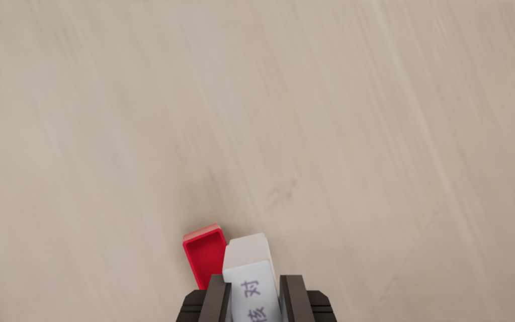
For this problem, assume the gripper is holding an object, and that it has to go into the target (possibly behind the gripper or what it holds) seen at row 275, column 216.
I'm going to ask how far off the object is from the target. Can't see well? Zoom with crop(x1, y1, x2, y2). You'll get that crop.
crop(120, 82, 360, 322)
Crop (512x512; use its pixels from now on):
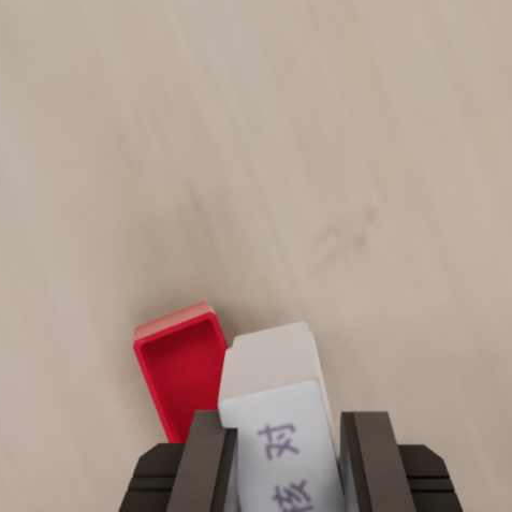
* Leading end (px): [288, 413]
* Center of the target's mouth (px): [205, 412]
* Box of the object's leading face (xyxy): [232, 320, 345, 507]
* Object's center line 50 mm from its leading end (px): [292, 483]
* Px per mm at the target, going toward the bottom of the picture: 5.0

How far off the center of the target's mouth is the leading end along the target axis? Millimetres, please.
Hard to tell from nearly end-on: about 0 to 15 mm. A look from the side would settle it.
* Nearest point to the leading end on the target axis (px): [206, 417]
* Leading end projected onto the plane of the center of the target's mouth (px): [286, 409]
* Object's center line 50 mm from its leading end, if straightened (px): [334, 484]

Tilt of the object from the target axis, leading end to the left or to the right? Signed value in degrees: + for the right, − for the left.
7

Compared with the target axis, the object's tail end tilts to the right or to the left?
Left

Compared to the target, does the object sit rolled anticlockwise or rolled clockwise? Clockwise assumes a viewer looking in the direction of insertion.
Clockwise
